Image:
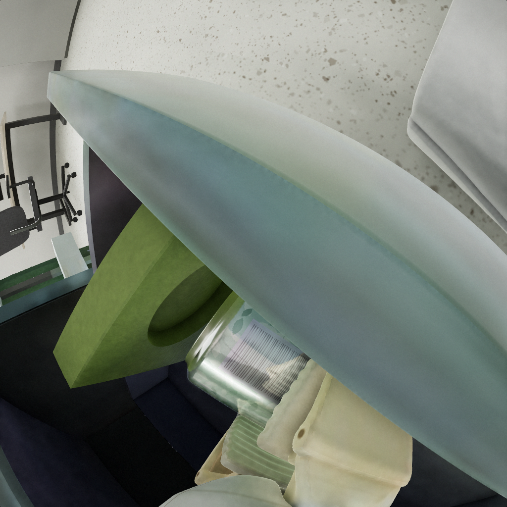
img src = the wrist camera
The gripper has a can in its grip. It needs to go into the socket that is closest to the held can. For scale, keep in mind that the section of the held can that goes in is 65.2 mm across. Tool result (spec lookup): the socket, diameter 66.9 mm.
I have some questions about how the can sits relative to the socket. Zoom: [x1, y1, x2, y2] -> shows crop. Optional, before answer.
[60, 180, 330, 450]
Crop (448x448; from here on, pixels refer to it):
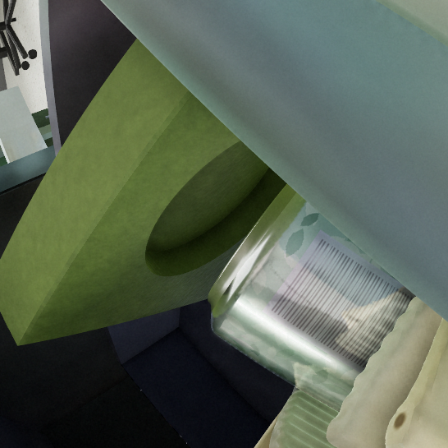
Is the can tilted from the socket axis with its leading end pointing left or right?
left
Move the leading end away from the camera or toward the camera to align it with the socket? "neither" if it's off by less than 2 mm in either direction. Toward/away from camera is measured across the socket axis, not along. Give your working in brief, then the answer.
Leading end at (254, 235), socket at (231, 207)
Gap along the axis ≈ 11.9 mm
Pushed straight in, it lands at (230, 209)
Its miss has a component of 0.9 px away from the camera
Scale that way ≈ 1.11 px/mm
Offset = 0.9 / 1.11 = 0.8 mm
So: neither
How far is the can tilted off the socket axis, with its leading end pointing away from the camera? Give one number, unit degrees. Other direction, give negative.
-13
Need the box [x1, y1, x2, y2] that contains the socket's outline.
[145, 125, 304, 276]
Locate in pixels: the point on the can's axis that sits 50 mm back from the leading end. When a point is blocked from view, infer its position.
(383, 321)
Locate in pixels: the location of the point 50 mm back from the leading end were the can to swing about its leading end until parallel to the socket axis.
(370, 347)
